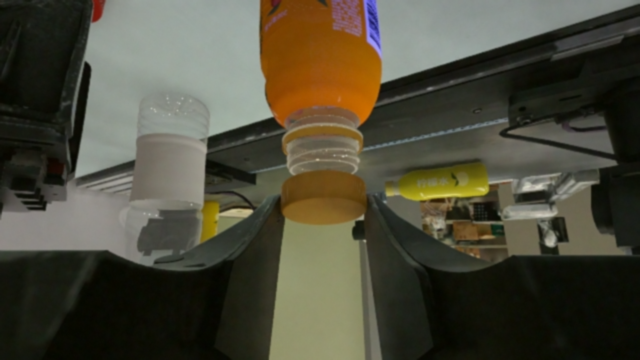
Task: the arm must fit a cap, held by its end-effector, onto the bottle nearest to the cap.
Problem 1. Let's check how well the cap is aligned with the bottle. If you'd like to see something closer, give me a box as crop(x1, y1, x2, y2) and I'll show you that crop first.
crop(270, 120, 390, 240)
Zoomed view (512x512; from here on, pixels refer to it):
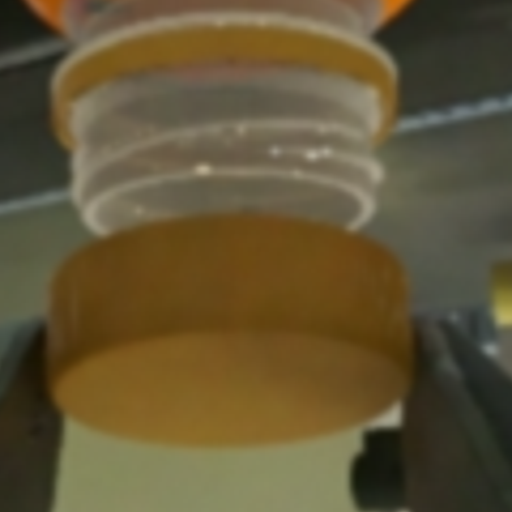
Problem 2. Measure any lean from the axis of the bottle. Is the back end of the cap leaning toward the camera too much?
Yes
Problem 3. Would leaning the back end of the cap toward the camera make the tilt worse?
Yes
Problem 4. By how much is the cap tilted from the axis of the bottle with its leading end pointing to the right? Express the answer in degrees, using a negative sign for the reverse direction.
-0.3
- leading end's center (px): (227, 295)
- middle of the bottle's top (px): (227, 217)
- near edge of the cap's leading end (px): (225, 212)
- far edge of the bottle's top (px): (228, 253)
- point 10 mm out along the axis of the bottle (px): (230, 303)
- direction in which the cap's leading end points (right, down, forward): [-0.02, -0.90, 0.43]
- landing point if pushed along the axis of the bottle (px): (225, 211)
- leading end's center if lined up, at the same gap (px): (229, 299)
